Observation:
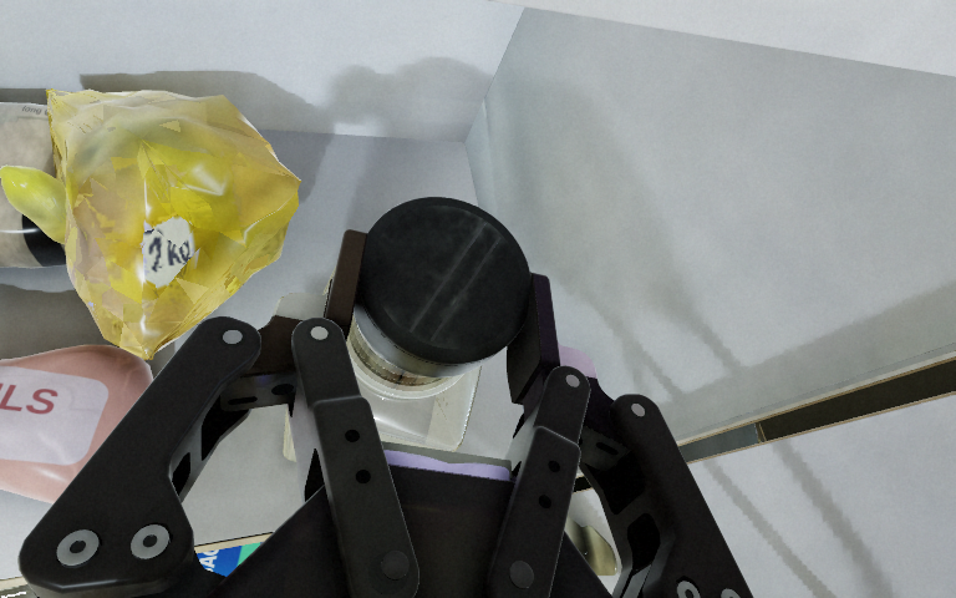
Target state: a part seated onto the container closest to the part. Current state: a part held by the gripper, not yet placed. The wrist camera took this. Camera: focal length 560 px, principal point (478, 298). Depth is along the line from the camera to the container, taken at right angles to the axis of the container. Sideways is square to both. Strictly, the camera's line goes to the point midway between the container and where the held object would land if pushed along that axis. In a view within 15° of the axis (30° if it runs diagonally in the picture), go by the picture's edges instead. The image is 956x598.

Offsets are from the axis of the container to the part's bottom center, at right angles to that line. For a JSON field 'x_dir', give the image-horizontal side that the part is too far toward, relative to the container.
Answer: right

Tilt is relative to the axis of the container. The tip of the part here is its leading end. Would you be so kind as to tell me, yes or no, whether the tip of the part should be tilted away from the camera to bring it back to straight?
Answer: No

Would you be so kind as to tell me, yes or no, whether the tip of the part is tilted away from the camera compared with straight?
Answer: Yes

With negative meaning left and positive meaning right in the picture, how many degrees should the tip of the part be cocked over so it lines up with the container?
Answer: 1.9°

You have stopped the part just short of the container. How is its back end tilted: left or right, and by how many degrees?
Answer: Right, 1.9°

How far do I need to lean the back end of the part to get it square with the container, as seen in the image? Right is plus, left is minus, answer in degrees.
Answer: -1.9°

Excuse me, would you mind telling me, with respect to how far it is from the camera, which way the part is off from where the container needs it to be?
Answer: Too near the camera

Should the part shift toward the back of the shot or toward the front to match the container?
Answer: Toward the back
